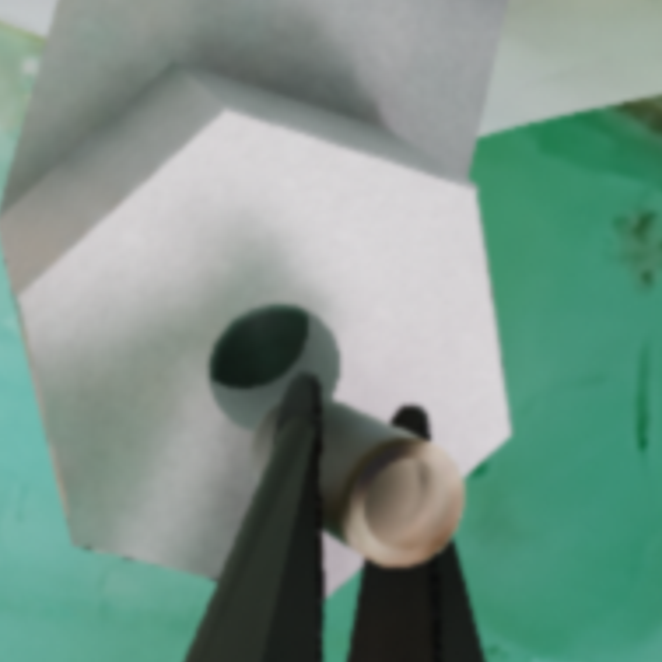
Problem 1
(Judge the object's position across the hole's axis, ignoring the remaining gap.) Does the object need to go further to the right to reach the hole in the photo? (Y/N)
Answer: N

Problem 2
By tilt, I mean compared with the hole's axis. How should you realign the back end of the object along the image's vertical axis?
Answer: Tilt it down

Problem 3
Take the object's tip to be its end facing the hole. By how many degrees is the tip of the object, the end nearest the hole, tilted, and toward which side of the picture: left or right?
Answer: 8° to the left

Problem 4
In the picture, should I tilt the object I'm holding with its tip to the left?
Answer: No

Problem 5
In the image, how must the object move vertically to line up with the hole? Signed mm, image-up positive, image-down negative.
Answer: +4.8 mm

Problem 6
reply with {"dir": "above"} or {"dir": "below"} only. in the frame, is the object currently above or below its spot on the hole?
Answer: {"dir": "below"}

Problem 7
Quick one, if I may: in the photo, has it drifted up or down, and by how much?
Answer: Down, 4.8 mm
